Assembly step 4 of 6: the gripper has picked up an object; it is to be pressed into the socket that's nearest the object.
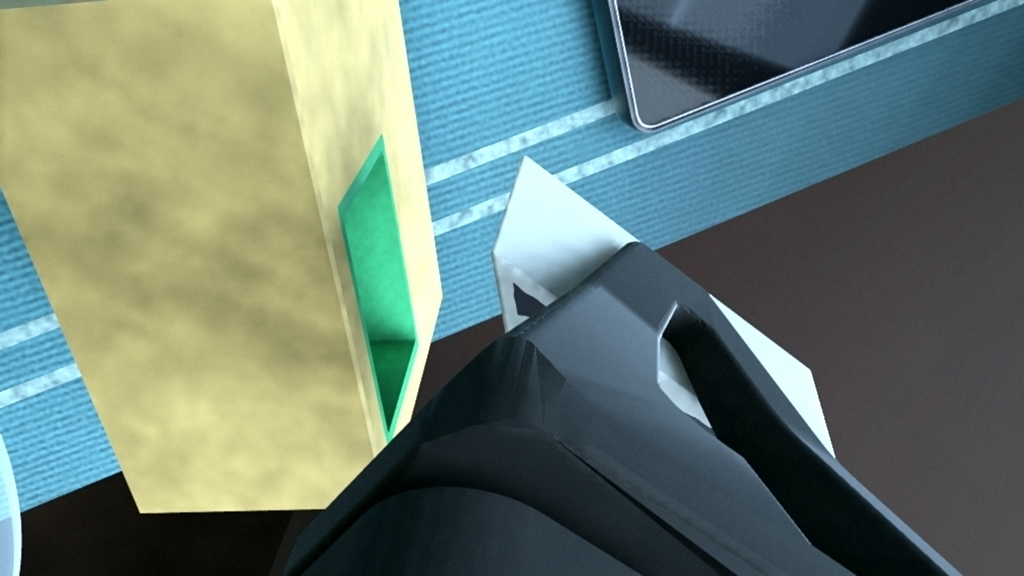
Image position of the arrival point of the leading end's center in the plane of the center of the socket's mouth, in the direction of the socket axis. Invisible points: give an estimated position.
x=340, y=336
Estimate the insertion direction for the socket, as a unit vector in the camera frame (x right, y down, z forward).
[-0.99, 0.05, 0.09]
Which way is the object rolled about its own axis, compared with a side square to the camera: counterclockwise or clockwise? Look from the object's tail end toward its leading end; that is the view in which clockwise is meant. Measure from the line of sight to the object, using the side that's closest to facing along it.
counterclockwise
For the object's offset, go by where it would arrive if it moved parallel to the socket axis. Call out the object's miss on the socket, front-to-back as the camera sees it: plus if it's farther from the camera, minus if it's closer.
-27 mm
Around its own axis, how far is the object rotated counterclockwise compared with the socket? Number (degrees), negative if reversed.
2
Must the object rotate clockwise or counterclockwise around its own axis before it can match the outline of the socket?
clockwise
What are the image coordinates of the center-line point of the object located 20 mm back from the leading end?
x=674, y=321
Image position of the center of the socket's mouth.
x=385, y=289
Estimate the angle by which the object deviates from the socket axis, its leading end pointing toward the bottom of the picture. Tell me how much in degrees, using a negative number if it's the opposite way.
0
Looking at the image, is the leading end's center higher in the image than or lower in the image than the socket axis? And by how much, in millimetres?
7 mm lower
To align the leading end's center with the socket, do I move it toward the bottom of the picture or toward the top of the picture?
up
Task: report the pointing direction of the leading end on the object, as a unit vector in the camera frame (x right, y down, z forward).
[-0.98, 0.05, 0.20]
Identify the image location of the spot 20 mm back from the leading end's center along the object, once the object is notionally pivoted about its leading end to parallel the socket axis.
x=673, y=322
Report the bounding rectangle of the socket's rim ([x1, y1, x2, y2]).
[343, 149, 415, 434]
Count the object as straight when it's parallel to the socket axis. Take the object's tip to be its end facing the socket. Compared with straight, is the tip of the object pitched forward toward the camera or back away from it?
The tip is pitched back away from the camera.
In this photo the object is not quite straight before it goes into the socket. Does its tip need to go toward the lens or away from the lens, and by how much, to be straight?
Toward the lens, 6°
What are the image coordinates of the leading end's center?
x=529, y=328
